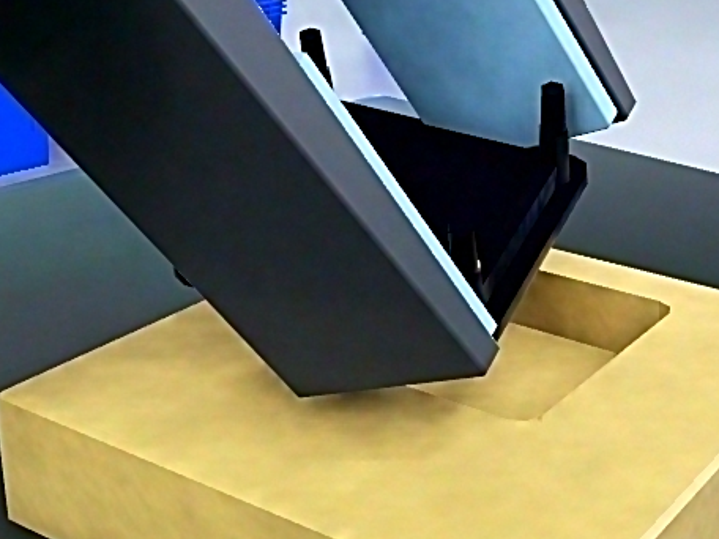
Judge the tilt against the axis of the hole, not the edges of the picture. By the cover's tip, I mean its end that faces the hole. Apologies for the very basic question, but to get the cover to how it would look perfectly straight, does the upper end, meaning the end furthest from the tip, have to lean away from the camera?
Yes

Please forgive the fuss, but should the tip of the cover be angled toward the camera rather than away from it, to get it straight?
Yes

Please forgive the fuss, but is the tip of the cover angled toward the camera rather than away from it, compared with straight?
No

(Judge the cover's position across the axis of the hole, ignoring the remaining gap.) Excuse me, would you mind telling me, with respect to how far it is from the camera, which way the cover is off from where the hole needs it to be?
Too near the camera

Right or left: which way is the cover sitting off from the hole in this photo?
left

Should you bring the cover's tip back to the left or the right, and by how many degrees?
The left, 4°

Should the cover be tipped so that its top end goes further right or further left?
right

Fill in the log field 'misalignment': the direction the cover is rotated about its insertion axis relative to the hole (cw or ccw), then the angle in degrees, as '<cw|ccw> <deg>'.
ccw 9

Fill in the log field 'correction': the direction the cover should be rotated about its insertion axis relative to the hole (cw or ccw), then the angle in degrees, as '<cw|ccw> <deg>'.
cw 9
